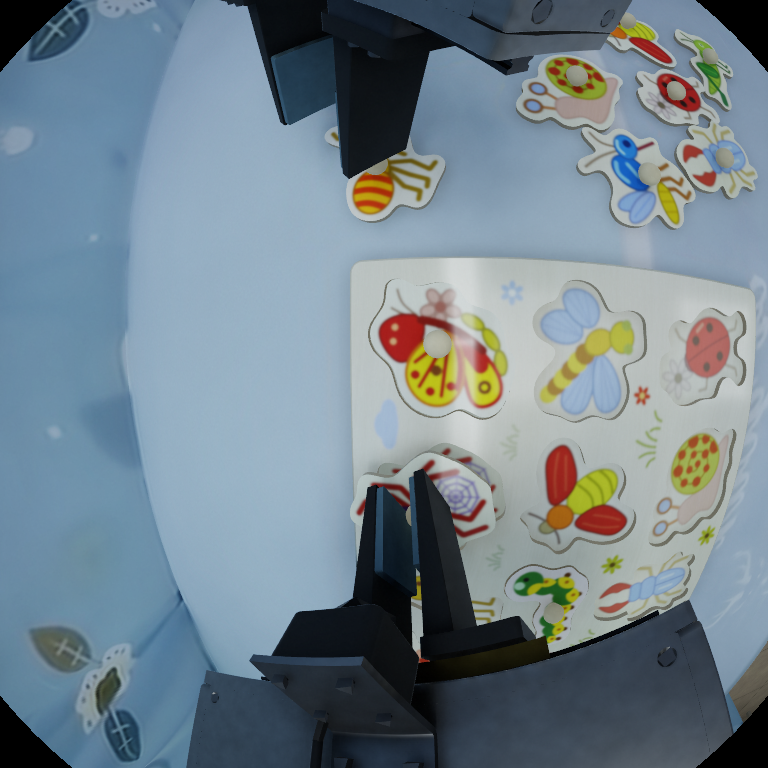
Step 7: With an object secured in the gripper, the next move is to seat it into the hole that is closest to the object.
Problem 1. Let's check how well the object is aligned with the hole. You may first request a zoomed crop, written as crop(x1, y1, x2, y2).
crop(250, 320, 530, 600)
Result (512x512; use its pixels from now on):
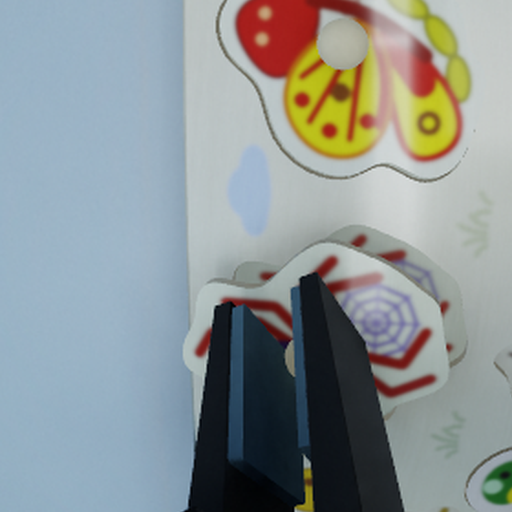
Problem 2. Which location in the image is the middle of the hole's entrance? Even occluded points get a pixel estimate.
(339, 333)
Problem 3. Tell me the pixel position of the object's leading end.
(314, 354)
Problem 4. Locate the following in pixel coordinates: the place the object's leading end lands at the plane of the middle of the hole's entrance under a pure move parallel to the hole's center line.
(321, 332)
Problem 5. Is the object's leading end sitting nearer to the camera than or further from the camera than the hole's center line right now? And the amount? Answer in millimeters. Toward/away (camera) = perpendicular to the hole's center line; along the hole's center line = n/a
1 mm further
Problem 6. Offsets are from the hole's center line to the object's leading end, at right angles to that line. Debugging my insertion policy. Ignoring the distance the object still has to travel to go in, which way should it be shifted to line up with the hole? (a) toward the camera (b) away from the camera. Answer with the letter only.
a
